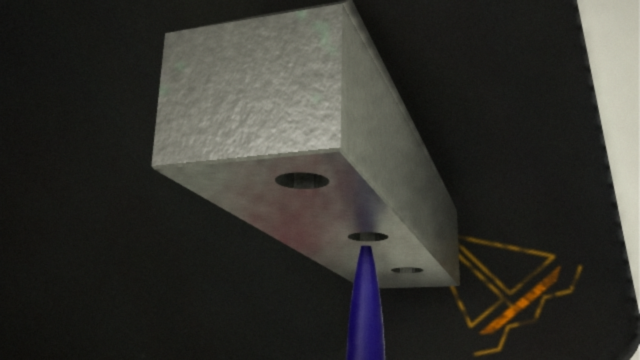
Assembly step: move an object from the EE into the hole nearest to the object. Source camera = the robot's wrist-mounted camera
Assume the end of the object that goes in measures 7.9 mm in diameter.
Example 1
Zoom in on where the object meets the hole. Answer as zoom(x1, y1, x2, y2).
zoom(290, 170, 480, 360)
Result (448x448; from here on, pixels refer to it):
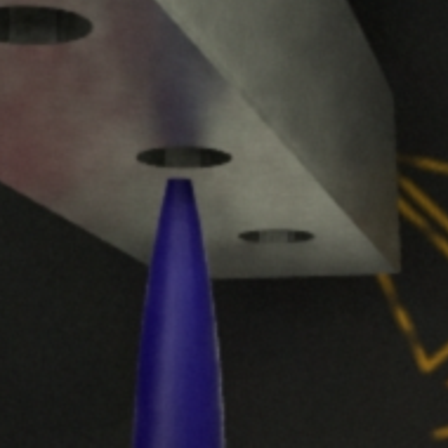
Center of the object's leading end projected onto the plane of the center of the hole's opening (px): (179, 165)
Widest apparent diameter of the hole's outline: 96 px
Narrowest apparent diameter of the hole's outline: 22 px
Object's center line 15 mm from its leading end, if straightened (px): (179, 326)
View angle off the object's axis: 85.9 deg
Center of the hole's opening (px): (184, 157)
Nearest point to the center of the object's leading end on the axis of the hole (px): (184, 171)
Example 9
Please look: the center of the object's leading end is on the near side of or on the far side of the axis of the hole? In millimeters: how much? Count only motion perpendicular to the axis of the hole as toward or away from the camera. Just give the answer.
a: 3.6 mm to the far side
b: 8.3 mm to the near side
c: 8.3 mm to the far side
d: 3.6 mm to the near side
a
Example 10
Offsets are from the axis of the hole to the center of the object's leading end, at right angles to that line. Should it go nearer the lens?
Yes
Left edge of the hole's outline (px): (135, 157)
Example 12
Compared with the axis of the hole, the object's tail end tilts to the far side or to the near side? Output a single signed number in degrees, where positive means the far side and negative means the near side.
8.2
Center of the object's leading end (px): (179, 178)
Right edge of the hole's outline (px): (232, 158)
